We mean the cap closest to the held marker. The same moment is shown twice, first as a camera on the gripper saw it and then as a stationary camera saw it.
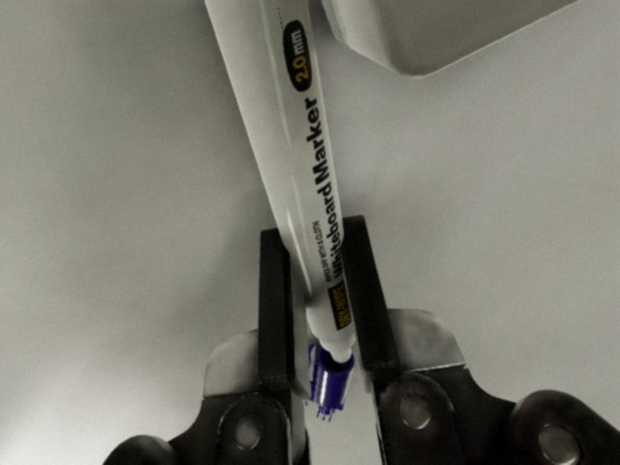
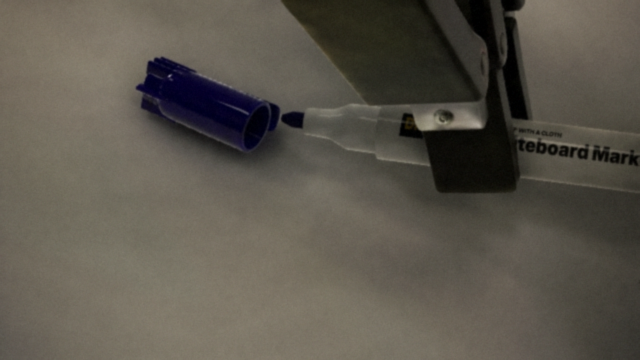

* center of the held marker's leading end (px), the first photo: (343, 362)
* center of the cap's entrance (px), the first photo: (336, 357)
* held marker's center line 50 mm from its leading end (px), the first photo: (323, 277)
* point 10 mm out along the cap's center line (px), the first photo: (339, 342)
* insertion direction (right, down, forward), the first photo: [-0.07, 0.82, 0.57]
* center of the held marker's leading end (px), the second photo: (280, 117)
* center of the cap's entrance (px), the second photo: (256, 127)
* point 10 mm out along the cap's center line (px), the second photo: (286, 140)
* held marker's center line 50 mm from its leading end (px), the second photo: (460, 140)
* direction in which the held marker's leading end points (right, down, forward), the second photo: [-0.96, -0.13, 0.25]
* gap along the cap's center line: 8.4 mm
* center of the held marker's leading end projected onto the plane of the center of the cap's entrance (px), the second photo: (255, 107)
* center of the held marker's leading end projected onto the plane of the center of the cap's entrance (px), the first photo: (340, 375)

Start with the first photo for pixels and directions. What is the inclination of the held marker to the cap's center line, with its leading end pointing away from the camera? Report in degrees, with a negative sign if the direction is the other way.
11

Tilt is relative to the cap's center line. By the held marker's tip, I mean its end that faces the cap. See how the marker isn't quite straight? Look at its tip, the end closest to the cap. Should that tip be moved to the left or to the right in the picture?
Left

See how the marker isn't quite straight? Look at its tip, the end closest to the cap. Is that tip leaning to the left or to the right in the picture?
Right

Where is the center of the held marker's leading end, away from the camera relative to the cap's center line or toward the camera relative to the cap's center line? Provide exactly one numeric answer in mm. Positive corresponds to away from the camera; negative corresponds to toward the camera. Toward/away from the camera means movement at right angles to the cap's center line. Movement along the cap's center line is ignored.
-7.3

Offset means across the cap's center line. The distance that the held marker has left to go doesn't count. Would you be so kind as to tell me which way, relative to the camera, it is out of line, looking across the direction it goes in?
Toward the camera
